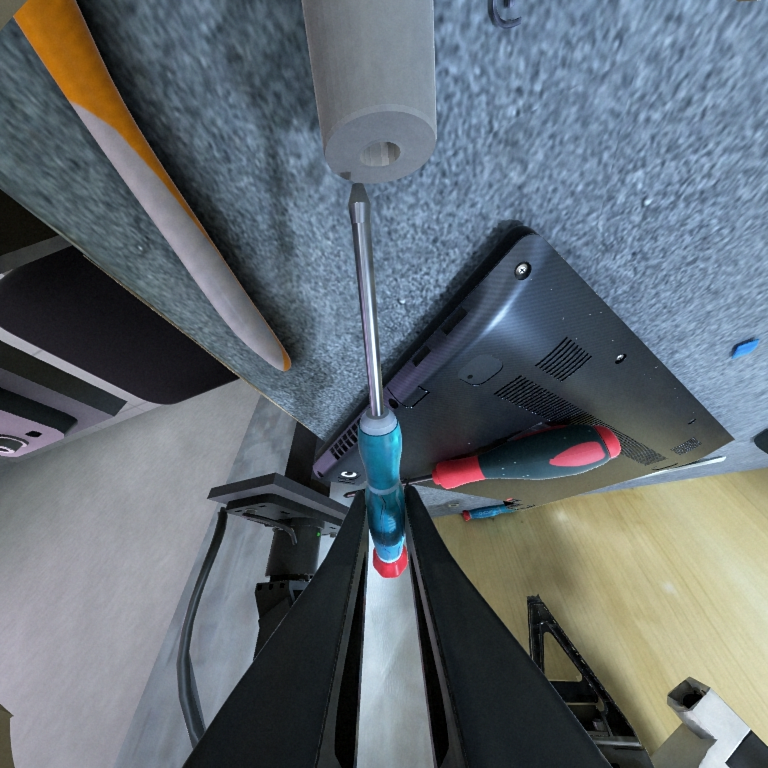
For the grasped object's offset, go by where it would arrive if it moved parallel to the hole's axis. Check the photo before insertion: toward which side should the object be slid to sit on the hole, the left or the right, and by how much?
The right, 4.5 mm
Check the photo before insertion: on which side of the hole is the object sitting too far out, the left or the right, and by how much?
The left, 4.5 mm
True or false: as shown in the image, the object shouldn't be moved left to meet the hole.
True
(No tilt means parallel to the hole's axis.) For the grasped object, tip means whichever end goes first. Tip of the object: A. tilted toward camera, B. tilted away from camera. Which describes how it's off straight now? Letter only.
A
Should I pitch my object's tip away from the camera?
Yes.
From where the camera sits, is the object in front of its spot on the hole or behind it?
behind
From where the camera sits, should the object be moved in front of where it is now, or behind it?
in front
